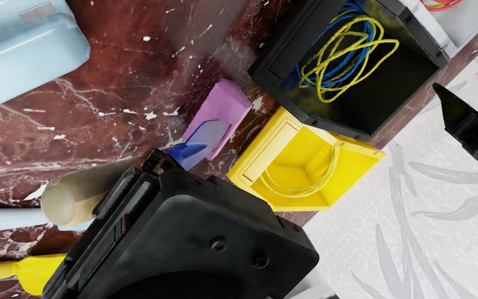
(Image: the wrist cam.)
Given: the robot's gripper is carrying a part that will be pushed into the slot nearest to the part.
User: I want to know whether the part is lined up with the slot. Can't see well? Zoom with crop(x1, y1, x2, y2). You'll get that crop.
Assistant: crop(130, 80, 270, 220)
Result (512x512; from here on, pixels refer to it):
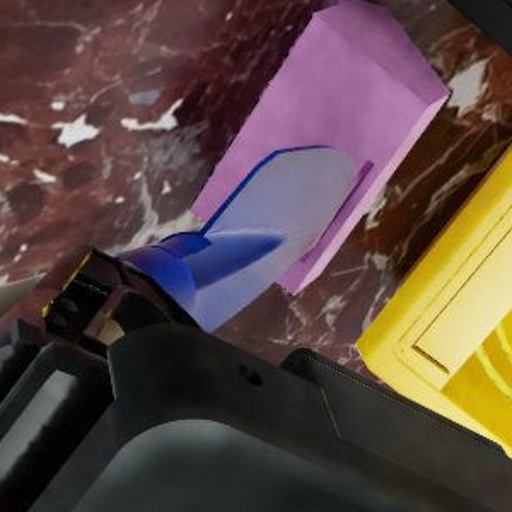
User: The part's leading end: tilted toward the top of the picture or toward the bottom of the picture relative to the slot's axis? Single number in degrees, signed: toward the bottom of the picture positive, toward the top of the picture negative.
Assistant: +11
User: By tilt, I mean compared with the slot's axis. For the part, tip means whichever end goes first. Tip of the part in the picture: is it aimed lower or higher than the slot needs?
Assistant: lower
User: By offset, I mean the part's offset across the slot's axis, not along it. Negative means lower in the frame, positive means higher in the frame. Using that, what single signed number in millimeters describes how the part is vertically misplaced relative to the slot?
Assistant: -1.8 mm
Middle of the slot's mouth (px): (334, 211)
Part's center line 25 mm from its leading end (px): (289, 239)
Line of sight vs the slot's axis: 28 degrees
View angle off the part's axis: 19 degrees
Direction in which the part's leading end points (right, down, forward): [0.25, -0.11, 0.96]
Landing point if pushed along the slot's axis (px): (336, 218)
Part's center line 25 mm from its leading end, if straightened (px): (280, 257)
